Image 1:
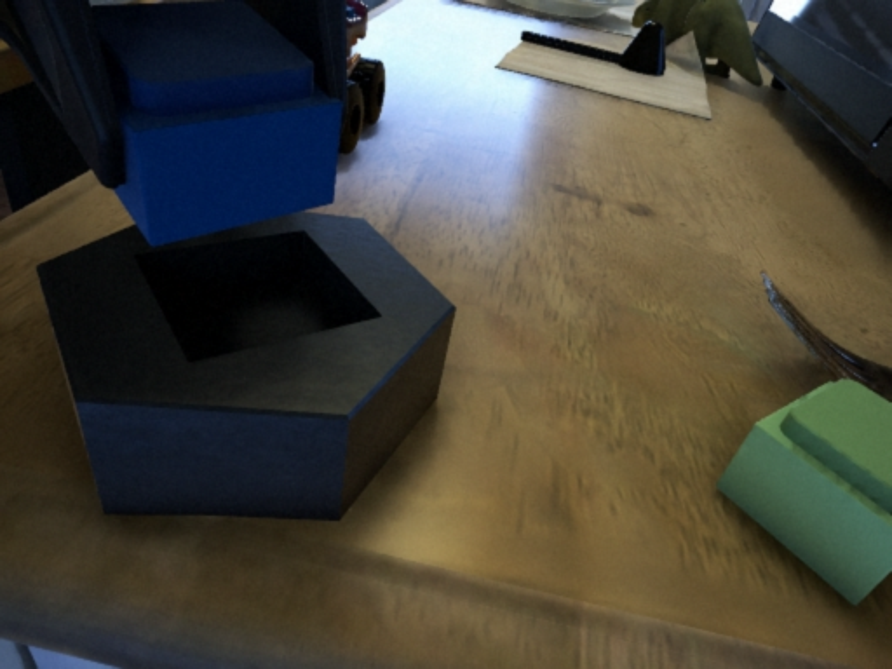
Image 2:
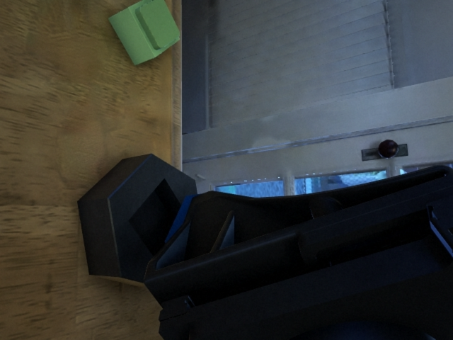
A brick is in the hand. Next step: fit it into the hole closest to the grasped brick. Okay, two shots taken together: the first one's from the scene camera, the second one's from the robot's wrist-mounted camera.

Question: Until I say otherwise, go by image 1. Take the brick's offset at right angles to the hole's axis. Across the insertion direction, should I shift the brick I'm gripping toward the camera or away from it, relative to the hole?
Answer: I should shift it toward the camera.
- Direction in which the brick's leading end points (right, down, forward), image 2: [-0.88, 0.15, 0.44]
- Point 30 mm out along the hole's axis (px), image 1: (253, 135)
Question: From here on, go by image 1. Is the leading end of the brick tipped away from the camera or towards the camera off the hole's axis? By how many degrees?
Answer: Away, 9°
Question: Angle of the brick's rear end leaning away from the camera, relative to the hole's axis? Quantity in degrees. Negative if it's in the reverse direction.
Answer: -9
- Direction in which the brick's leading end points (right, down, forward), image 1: [-0.20, 0.69, 0.70]
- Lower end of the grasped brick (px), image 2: (189, 237)
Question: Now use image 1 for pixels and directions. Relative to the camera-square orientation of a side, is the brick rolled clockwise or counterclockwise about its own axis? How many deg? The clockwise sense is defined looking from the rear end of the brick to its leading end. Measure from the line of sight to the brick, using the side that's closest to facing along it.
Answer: Counterclockwise, 21°
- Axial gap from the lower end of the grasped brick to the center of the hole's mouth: 0.0208 m
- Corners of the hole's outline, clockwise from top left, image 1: (133, 254), (305, 230), (382, 316), (186, 363)
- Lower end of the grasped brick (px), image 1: (209, 173)
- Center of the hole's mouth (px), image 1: (256, 285)
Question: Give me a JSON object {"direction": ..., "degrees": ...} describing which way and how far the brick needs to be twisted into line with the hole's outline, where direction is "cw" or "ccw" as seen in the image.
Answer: {"direction": "cw", "degrees": 5}
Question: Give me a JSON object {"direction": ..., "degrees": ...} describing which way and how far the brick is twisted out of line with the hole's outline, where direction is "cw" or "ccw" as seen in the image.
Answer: {"direction": "ccw", "degrees": 5}
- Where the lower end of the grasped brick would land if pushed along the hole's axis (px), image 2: (161, 237)
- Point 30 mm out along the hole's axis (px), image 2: (203, 220)
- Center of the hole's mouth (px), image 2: (163, 222)
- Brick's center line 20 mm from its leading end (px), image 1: (200, 62)
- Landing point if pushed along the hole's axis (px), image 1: (215, 272)
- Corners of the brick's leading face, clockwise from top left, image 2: (185, 195), (210, 234), (193, 281), (163, 241)
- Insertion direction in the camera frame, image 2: [-0.81, 0.11, 0.57]
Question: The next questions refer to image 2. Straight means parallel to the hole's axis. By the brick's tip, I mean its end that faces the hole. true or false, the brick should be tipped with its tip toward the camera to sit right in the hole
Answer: false
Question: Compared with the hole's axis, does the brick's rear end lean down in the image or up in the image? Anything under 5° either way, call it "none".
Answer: none
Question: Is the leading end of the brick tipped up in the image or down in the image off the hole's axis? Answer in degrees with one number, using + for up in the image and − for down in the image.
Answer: -4
